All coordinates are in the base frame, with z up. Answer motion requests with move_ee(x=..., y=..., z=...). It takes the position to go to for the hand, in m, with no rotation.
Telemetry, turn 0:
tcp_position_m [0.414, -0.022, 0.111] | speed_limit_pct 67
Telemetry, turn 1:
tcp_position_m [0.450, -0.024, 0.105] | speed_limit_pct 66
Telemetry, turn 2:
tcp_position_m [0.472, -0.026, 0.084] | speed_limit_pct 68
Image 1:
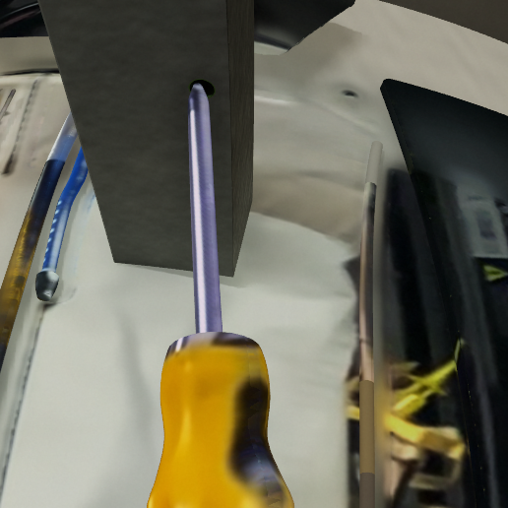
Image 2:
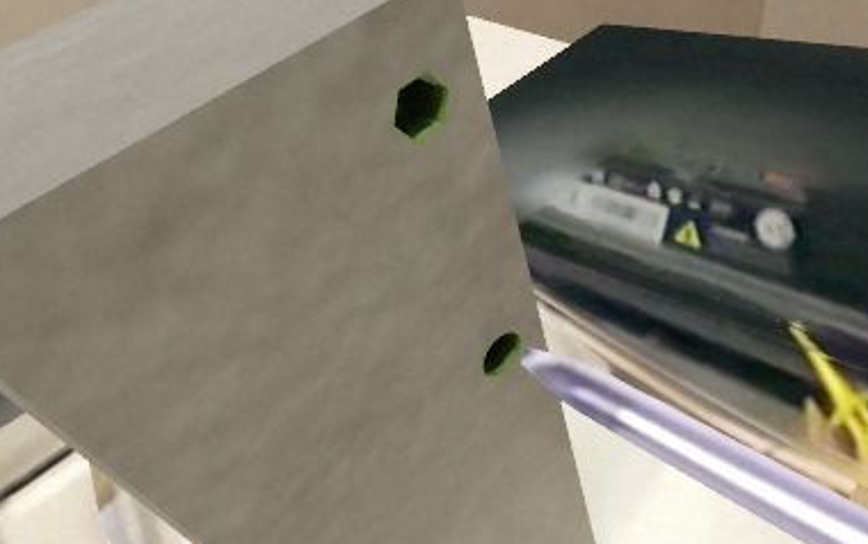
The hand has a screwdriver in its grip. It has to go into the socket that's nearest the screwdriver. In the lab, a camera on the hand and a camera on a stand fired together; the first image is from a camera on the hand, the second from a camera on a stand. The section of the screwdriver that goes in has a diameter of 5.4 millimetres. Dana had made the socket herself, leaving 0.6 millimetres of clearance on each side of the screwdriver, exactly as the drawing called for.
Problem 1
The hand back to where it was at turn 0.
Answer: move_ee(x=0.414, y=-0.022, z=0.111)
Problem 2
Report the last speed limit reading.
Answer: 68%
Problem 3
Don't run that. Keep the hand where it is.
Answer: move_ee(x=0.472, y=-0.026, z=0.084)
